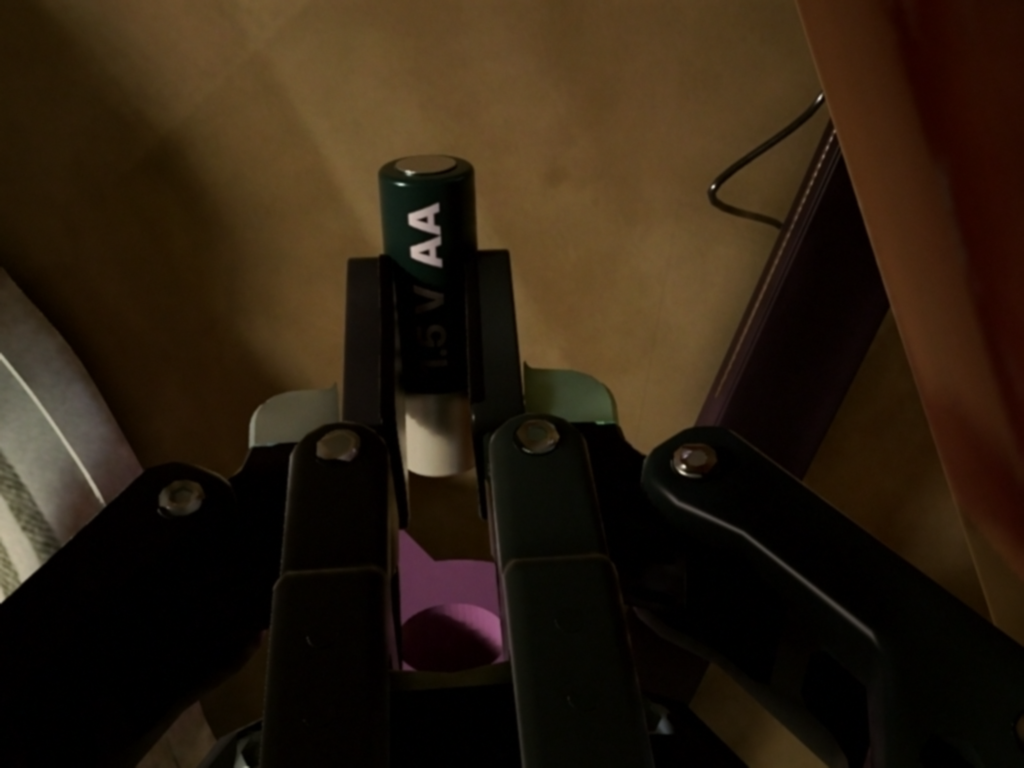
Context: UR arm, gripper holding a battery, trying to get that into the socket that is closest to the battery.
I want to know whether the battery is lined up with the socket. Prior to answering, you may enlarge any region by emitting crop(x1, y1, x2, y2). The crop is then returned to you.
crop(180, 80, 810, 710)
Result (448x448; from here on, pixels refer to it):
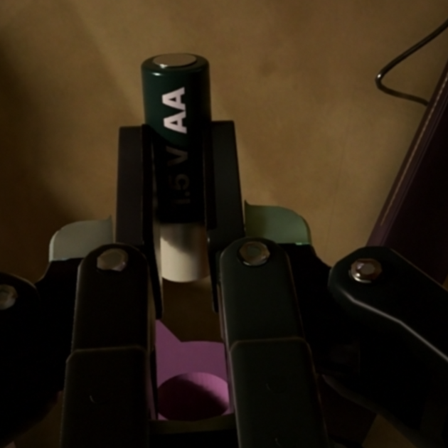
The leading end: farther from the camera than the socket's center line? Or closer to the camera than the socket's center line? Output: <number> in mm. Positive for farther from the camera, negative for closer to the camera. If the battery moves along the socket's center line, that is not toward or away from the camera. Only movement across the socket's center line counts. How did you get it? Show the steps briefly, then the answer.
Leading end at [187, 272], socket at [193, 397]
Gap along the axis ≈ 34.9 mm
Pushed straight in, it lands at [193, 391]
Its miss has a component of 5.4 px farther from the camera
Scale that way ≈ 2.62 px/mm
Offset = 5.4 / 2.62 = 2.1 mm
=> 2.1
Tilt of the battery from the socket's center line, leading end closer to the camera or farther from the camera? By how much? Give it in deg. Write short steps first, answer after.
If it were straight, the battery would be seen about 58° from end-on
It's seen about 60° from end-on
Its back end leans 60 - 58 = 2° farther from the camera, so its leading end points closer to the camera
=> 2 degrees closer
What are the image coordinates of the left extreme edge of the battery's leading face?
[157, 274]
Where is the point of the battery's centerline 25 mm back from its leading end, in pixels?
[181, 173]
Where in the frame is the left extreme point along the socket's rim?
[153, 400]
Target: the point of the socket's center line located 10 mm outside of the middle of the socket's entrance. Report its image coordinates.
[191, 364]
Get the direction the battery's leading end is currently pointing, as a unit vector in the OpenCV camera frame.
[0.02, 0.89, 0.45]
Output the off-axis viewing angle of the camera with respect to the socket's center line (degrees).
50
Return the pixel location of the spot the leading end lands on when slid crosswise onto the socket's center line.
[186, 277]
